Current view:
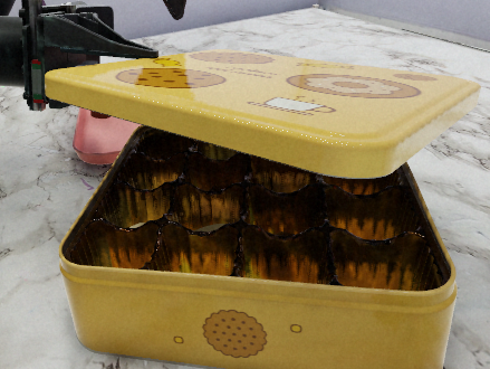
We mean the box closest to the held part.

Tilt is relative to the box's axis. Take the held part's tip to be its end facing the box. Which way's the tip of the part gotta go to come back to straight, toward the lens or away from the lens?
Away

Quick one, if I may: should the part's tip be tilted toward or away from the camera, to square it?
Away

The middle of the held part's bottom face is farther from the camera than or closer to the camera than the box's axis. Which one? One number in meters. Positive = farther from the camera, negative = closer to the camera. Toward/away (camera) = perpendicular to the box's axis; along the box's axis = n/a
0.0110

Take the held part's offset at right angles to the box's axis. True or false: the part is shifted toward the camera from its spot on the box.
False

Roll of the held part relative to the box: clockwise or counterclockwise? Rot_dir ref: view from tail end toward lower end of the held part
Clockwise

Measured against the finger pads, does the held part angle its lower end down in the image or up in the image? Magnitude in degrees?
Down, 90°
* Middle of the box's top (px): (244, 177)
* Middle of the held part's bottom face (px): (259, 98)
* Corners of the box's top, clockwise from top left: (139, 120), (386, 115), (472, 299), (44, 264)
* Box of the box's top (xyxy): [44, 115, 472, 299]
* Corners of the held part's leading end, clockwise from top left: (30, 94), (217, 63), (482, 102), (371, 190)
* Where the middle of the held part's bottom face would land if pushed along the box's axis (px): (261, 168)
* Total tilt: 11°
